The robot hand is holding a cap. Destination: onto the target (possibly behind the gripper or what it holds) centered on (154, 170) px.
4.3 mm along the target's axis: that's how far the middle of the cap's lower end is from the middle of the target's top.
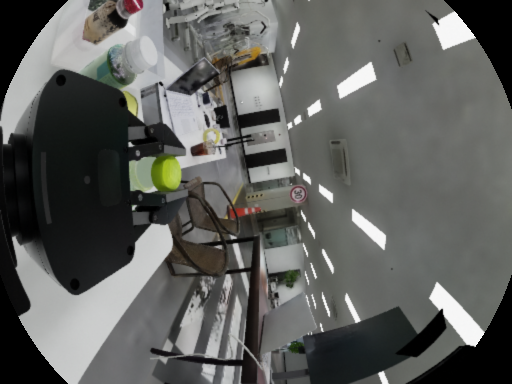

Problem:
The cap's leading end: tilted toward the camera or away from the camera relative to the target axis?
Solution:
away
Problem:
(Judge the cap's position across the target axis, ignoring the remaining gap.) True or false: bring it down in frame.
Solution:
False
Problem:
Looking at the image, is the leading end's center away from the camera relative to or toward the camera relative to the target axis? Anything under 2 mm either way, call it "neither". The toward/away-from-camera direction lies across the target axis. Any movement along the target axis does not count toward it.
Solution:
away
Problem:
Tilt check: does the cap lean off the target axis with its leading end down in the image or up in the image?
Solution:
up
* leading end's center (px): (162, 173)
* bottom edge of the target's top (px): (158, 185)
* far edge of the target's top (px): (161, 168)
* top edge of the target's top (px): (151, 155)
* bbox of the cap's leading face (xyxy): [150, 156, 172, 191]
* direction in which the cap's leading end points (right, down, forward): [-0.99, 0.02, 0.16]
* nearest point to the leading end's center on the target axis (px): (158, 169)
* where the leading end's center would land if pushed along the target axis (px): (158, 174)
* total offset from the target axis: 6.4 mm
